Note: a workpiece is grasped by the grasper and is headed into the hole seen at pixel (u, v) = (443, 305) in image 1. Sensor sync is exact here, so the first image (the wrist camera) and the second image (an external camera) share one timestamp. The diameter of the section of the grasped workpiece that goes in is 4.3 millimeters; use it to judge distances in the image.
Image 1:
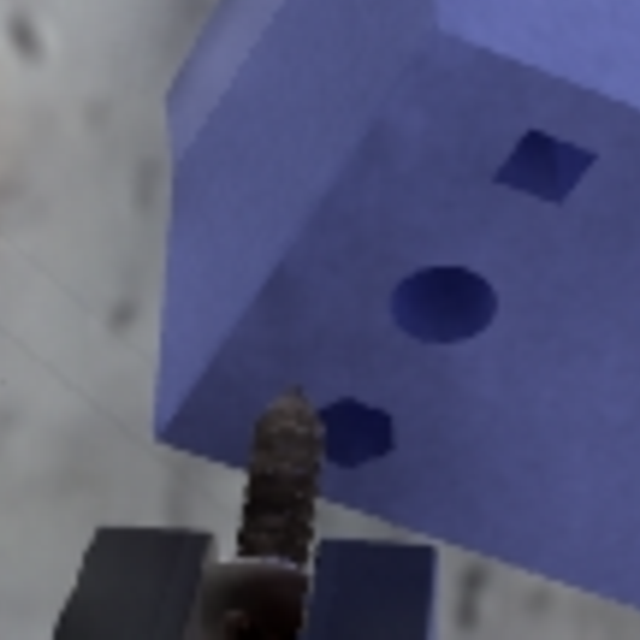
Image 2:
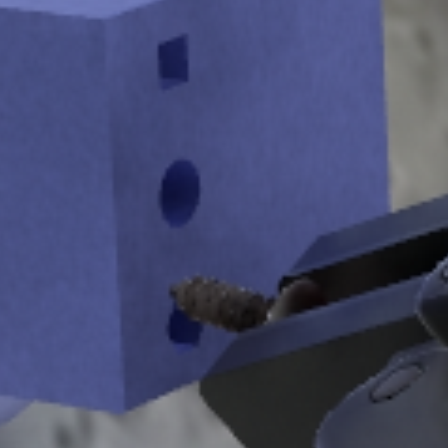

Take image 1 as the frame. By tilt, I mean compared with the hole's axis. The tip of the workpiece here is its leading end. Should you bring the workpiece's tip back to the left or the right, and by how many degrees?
The left, 6°

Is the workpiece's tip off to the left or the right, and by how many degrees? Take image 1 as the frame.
The right, 6°

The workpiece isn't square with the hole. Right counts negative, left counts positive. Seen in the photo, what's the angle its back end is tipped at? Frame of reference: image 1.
6°

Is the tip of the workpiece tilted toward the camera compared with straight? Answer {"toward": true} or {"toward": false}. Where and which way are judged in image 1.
{"toward": true}

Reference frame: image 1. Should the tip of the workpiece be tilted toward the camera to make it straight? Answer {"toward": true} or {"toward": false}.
{"toward": false}

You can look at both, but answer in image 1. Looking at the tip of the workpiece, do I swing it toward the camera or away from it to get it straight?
Away

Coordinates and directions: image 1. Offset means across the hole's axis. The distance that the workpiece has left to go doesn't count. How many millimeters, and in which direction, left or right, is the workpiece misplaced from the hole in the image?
9 mm, left

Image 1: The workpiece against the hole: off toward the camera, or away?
away
